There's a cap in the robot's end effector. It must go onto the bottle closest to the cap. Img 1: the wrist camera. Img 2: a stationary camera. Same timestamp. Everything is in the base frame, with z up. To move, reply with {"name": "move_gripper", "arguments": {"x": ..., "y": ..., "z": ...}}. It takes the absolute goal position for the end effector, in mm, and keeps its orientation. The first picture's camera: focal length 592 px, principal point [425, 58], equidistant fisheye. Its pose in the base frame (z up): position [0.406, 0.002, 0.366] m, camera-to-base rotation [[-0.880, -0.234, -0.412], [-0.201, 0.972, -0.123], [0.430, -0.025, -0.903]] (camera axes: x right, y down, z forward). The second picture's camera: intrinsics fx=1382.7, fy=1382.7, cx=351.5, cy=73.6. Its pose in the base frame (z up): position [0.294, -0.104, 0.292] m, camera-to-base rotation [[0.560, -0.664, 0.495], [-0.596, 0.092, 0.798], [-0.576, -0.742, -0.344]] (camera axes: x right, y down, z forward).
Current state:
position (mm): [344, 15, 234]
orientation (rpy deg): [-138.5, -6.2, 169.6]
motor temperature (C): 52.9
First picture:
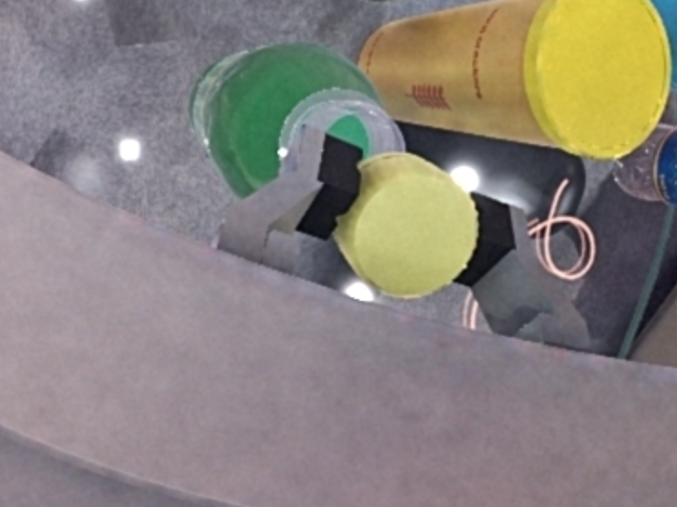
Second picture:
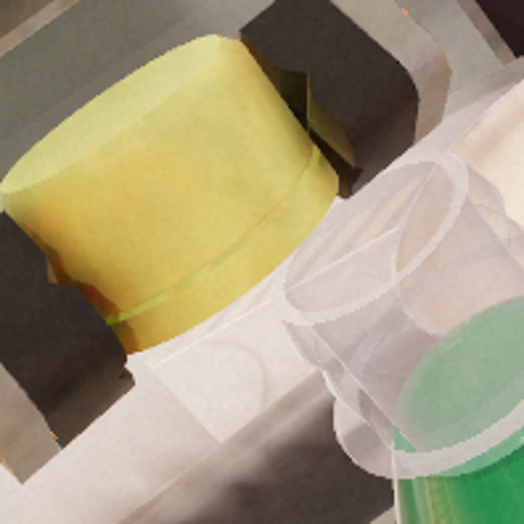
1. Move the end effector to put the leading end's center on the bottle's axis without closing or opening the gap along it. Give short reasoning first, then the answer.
Now at [344, 15, 234]
Move by [9, -12, 0]
x: 344 + 9 = 353
y: 15 - 12 = 3
z: 234 + 0 = 234
=> {"name": "move_gripper", "arguments": {"x": 353, "y": 3, "z": 234}}
